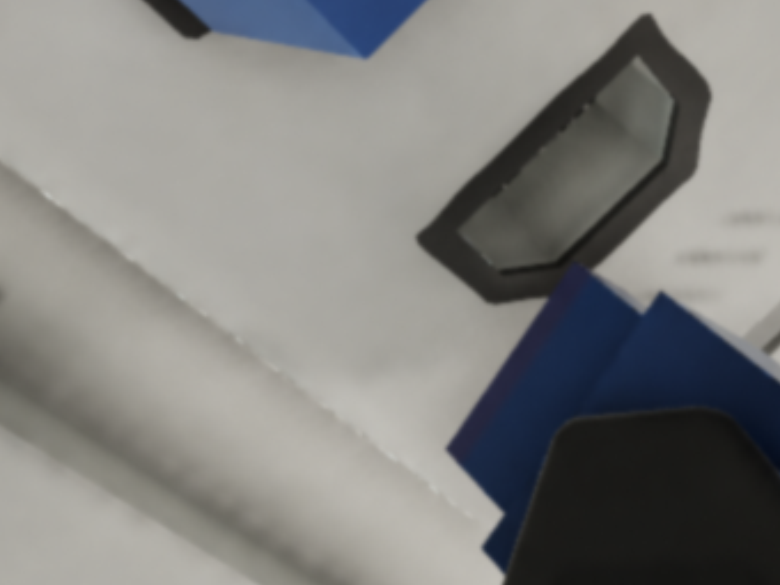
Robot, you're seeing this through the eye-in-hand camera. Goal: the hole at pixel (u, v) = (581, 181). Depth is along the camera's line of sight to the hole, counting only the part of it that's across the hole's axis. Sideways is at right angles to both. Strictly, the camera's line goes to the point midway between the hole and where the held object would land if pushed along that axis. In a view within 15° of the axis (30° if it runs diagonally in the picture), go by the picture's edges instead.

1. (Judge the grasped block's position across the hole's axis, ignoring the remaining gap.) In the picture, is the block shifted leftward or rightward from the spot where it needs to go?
It's shifted leftward.
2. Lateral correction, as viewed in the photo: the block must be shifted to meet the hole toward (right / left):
Right
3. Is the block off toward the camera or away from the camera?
away from the camera
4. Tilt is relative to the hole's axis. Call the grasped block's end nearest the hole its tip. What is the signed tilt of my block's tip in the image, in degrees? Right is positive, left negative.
-6°
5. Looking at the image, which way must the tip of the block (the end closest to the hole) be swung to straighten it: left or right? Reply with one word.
right
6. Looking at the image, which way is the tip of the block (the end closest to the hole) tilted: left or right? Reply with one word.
left
